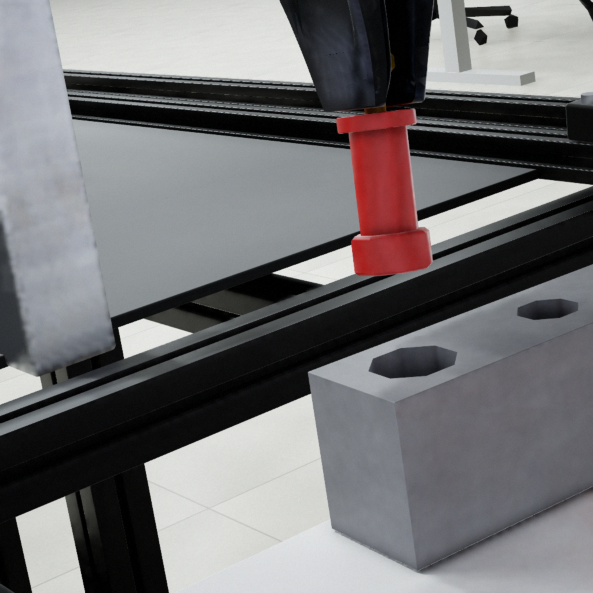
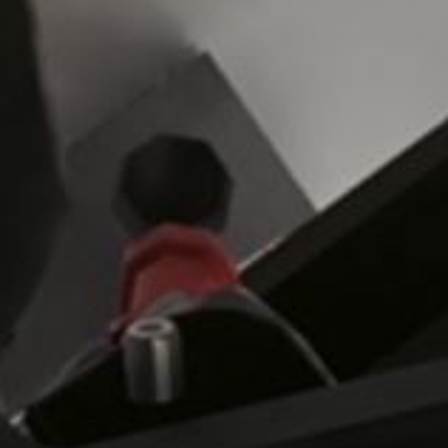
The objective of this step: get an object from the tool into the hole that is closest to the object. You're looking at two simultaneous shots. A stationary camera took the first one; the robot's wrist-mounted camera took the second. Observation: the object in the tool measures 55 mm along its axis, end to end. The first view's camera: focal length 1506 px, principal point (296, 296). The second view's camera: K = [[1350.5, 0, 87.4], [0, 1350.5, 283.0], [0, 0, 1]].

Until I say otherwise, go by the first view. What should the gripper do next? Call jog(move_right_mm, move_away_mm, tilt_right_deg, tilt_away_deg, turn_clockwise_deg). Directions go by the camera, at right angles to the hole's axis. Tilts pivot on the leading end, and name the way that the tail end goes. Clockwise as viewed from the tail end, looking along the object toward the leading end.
jog(1.6, -12.2, -1, -11, 0)
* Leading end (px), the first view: (394, 270)
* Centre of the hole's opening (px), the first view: (413, 361)
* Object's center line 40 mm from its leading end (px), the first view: (375, 113)
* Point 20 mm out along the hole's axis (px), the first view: (402, 285)
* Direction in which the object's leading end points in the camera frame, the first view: [0.12, 0.99, 0.11]
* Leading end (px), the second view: (178, 277)
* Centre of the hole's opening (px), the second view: (172, 195)
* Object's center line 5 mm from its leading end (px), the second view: (177, 287)
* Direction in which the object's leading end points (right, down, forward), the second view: [0.09, -0.33, 0.94]
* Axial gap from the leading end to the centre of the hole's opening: 20.4 mm
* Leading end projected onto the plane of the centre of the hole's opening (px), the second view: (179, 261)
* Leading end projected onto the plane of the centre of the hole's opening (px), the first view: (404, 346)
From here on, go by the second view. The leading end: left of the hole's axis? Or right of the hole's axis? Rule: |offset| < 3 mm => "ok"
ok
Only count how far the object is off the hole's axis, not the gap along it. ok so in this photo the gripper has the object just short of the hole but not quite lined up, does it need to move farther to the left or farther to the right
farther to the left
